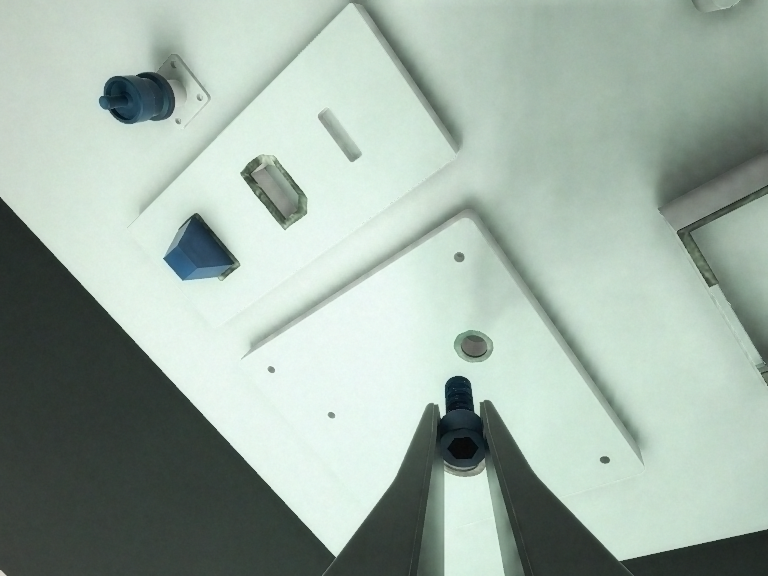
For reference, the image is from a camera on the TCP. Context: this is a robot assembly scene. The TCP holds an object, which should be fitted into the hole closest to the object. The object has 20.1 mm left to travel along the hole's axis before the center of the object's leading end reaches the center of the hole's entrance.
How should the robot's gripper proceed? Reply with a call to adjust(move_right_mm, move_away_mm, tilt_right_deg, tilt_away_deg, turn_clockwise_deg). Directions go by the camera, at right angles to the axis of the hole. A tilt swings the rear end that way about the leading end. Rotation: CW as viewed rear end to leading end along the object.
adjust(2.5, -2.5, -9, 5, 0)
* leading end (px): (458, 386)
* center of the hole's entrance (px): (474, 346)
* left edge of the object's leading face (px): (444, 384)
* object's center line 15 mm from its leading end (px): (460, 416)
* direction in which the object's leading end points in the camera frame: [0.10, -0.37, 0.93]
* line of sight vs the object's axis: 33°
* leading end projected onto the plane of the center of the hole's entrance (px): (465, 350)
